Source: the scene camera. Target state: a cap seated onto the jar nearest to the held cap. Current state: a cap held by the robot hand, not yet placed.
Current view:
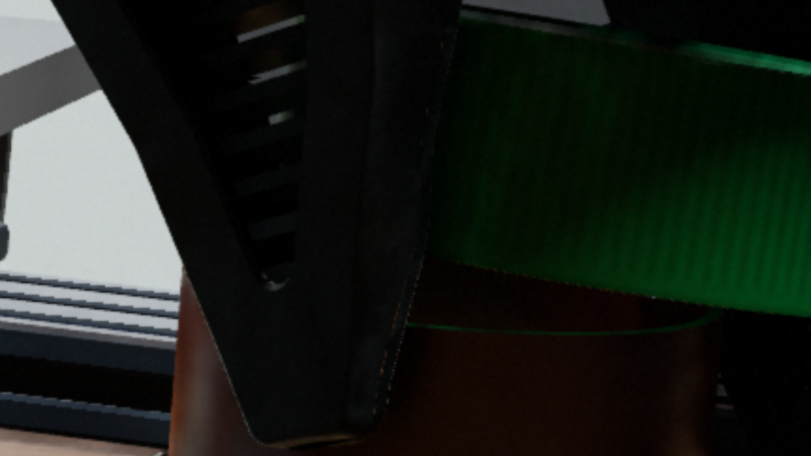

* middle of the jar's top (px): [452, 287]
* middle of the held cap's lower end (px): [577, 260]
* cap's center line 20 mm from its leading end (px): [610, 73]
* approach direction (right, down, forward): [-0.07, 0.99, 0.15]
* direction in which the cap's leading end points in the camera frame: [-0.16, 0.98, 0.10]
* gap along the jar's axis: 6 mm
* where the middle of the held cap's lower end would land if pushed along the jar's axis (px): [573, 316]
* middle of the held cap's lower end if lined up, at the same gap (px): [456, 233]

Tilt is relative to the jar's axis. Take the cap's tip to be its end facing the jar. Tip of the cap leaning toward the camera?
Yes

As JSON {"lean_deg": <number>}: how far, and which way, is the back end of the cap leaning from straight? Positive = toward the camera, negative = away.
{"lean_deg": -4}

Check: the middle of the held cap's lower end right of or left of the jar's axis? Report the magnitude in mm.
right, 13 mm

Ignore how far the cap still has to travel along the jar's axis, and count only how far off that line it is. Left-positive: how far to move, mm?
13 mm

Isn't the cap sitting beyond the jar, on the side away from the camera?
No

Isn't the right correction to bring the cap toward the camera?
No
